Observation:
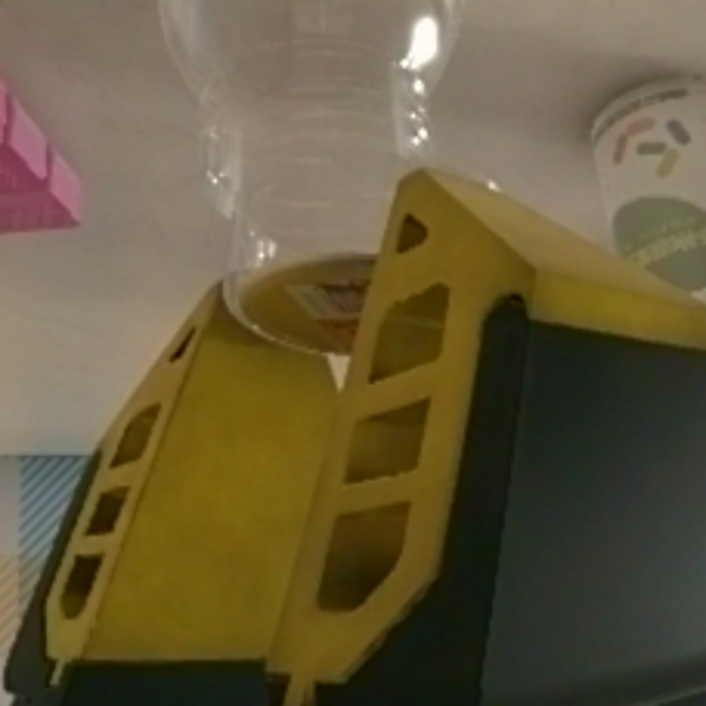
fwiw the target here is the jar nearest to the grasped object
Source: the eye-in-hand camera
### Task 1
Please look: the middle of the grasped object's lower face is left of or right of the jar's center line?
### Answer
right
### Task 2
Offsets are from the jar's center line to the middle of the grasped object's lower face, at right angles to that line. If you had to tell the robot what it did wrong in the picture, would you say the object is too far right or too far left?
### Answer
I'd say it's too far right.
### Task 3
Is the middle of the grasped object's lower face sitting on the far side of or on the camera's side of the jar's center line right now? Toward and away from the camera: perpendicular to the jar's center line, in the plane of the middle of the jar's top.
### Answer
camera's side
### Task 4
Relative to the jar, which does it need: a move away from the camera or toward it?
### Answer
away
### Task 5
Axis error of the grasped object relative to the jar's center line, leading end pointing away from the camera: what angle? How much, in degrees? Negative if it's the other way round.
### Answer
2
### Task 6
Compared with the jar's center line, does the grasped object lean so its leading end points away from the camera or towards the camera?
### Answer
away
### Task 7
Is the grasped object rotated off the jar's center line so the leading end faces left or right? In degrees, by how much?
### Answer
right, 7°
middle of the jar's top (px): [317, 189]
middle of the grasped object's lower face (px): [373, 215]
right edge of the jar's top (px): [432, 183]
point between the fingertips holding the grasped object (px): [344, 228]
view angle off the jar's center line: 63°
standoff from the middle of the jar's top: 6.1 mm
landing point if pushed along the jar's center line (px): [370, 177]
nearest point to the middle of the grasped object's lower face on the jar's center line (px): [319, 227]
